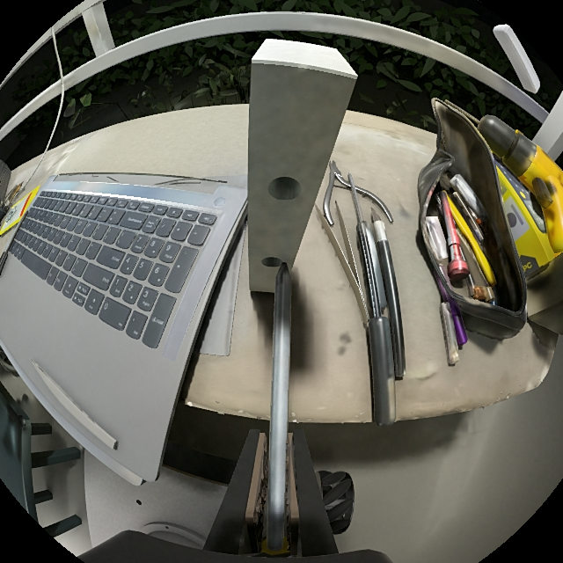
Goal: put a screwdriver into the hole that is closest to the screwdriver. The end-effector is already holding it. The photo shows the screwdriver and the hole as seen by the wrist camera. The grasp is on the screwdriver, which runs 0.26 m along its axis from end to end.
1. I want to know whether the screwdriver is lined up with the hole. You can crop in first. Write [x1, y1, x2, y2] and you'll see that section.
[240, 220, 340, 320]
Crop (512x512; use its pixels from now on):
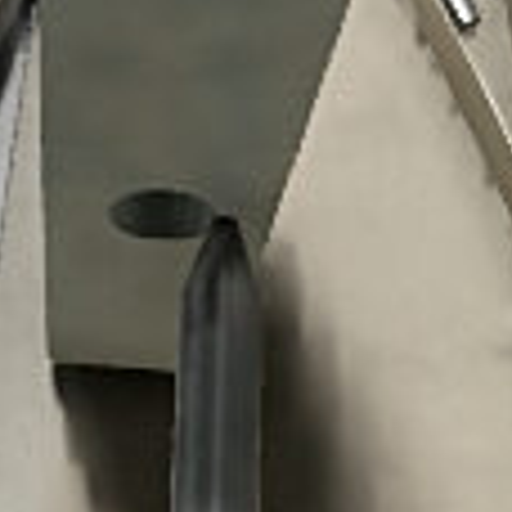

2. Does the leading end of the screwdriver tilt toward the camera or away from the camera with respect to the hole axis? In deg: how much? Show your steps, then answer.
Leading end at (223, 214)
20 mm back along its center line: (217, 409)
If it were straight, that would be at (215, 409)
The difference has a component of 0.2 px away from the camera
At about 3.51 px/mm, that's 0.2 / 3.51 = 0.1 mm
Its rear end leans asin(0.1 / 20) = 0° that way
Answer: 0°
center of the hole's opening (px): (162, 216)
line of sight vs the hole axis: 62°
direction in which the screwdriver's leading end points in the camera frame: [0.03, -0.92, 0.39]
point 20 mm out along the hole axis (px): (150, 406)
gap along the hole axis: 0.8 mm
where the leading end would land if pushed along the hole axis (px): (223, 207)
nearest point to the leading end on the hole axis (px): (162, 223)
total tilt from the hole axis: 1°
